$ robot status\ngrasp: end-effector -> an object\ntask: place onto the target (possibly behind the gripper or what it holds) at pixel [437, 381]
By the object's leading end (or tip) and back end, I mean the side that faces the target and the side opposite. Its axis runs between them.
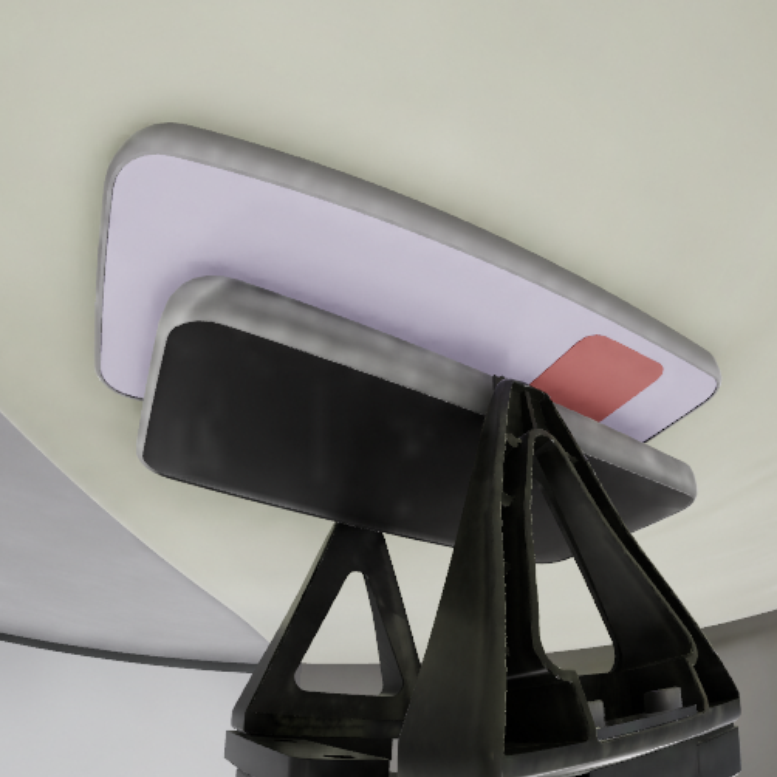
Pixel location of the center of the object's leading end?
(439, 456)
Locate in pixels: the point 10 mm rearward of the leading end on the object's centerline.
(439, 488)
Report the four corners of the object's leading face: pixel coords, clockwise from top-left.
(182, 256), (702, 468), (546, 542), (142, 437)
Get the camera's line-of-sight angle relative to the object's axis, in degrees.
61°
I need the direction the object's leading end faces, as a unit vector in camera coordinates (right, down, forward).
[0.07, -0.85, 0.52]
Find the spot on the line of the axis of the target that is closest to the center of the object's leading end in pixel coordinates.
(440, 405)
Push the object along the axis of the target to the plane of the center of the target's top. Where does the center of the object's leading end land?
(437, 434)
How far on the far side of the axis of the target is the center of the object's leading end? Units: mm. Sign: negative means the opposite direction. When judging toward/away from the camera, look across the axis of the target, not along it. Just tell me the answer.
+25
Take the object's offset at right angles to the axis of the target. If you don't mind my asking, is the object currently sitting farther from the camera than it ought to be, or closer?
farther
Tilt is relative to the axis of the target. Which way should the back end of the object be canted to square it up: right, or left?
It should be canted right.
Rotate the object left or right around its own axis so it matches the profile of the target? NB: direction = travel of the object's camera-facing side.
Left
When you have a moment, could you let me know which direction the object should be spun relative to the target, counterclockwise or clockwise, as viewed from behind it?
Counterclockwise
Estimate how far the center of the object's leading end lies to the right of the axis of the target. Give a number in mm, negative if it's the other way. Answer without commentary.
-2
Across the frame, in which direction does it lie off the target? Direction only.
left
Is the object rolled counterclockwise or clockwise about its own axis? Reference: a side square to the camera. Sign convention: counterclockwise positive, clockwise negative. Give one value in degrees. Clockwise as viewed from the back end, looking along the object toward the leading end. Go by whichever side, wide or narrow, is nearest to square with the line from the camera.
-34
